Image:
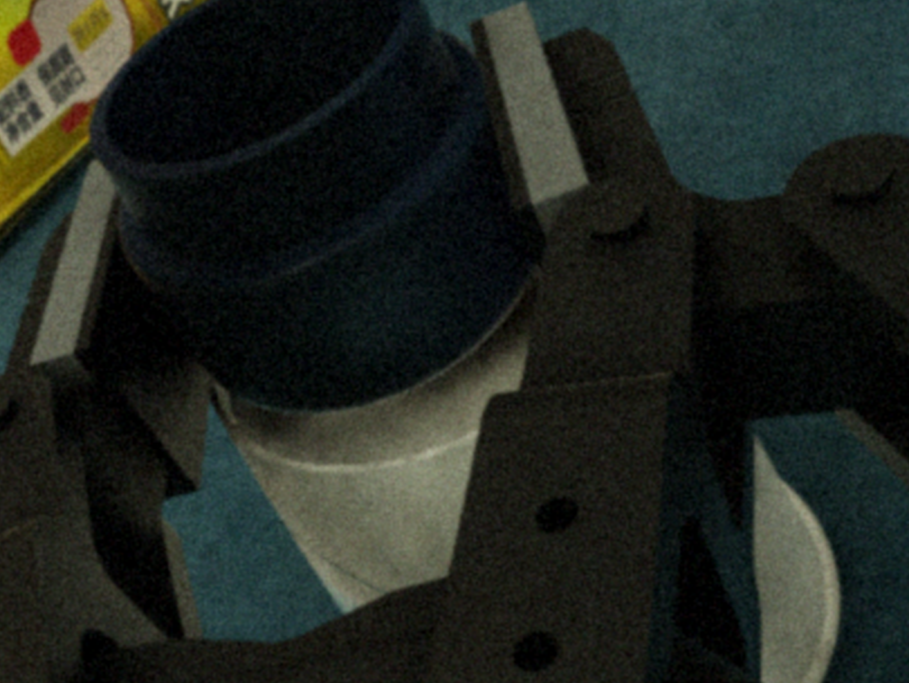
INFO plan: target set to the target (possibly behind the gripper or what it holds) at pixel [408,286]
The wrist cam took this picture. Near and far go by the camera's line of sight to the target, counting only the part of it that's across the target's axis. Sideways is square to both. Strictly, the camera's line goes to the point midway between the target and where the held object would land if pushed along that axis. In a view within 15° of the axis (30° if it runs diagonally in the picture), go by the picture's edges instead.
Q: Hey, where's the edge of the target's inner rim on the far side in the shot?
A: (346, 184)
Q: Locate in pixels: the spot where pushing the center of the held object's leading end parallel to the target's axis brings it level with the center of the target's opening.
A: (391, 312)
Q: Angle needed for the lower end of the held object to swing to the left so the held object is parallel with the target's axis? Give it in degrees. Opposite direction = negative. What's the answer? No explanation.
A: -1
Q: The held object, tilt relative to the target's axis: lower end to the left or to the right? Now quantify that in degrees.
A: 1° left
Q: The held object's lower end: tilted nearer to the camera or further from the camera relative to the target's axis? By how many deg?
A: 1° further
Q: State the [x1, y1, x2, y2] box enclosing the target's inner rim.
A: [214, 141, 620, 466]
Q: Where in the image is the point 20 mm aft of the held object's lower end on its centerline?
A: (294, 140)
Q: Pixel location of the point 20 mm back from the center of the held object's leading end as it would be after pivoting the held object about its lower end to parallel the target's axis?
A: (289, 141)
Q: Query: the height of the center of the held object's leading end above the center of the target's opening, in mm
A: 6.0
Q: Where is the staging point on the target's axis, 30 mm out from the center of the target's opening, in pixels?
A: (293, 85)
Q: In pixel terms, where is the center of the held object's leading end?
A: (369, 276)
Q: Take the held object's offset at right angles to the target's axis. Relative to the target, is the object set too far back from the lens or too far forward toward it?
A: Too far forward toward the lens, 2.6 mm.
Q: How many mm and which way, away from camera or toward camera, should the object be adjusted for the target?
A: 2.6 mm away from the camera.
